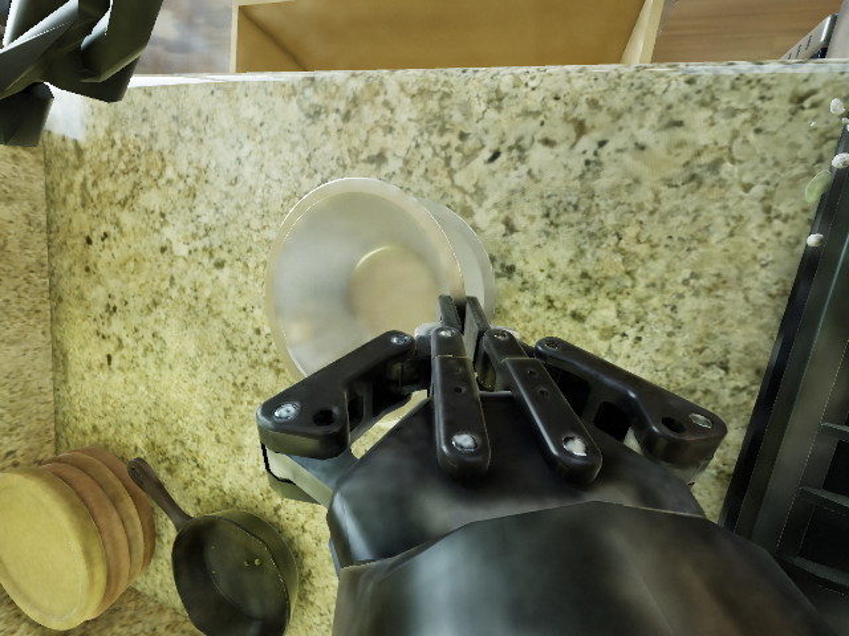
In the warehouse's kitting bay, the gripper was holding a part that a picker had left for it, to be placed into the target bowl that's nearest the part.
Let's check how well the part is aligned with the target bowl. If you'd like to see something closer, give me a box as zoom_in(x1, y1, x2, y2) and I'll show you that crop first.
zoom_in(270, 150, 560, 440)
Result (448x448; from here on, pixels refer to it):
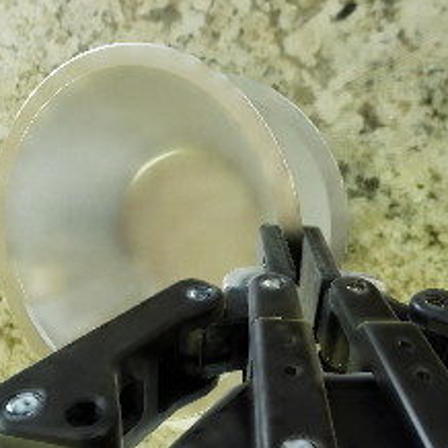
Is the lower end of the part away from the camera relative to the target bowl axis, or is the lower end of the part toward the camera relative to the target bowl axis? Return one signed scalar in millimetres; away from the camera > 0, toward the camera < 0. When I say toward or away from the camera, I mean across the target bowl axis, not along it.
0
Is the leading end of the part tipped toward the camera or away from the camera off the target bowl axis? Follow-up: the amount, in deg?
9° toward
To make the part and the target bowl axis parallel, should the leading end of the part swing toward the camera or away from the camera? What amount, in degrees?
9° away
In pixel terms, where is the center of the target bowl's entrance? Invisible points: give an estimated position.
(194,226)
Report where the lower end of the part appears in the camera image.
(190,230)
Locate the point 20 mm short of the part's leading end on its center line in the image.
(165,234)
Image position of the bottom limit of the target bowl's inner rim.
(214,358)
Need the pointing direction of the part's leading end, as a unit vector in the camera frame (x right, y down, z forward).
[0.44, -0.13, 0.89]
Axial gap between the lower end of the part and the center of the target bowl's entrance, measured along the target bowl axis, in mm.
Hard to tell from this far: about 0 to 12 mm. A closer look would settle it.
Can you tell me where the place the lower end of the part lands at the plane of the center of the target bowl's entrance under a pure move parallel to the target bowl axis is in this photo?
(195,229)
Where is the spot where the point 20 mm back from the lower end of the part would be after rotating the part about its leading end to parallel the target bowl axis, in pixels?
(171,233)
